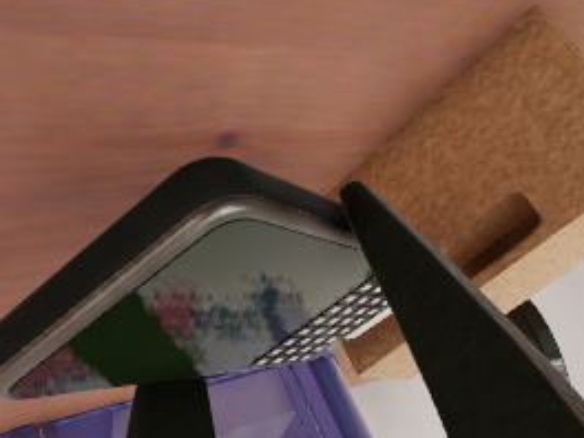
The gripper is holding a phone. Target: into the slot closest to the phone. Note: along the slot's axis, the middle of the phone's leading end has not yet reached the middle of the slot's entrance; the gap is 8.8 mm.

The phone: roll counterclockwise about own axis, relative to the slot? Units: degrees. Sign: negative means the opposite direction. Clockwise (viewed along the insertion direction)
-3

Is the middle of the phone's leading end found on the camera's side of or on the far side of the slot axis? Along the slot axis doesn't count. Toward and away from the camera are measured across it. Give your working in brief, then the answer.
Leading end at (374, 304), slot at (452, 265)
Gap along the axis ≈ 8.8 mm
Pushed straight in, it lands at (388, 307)
Its miss has a component of 45.7 px away from the camera
Scale that way ≈ 2.82 px/mm
Offset = 45.7 / 2.82 = 16.2 mm
Final answer: Far side

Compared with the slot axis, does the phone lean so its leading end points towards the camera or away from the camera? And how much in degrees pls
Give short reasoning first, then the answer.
Leading end at (374, 304)
50 mm back along its center line: (278, 299)
If it were straight, that would be at (270, 276)
The difference has a component of 13.9 px towards the camera
At about 3.2 px/mm, that's 13.9 / 3.2 = 4.3 mm
Its back end leans asin(4.3 / 50) = 5° that way, so its leading end points away from the camera
Final answer: 5 deg away
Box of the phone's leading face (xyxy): [317, 251, 440, 350]
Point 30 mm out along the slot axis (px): (408, 244)
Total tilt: 7 deg
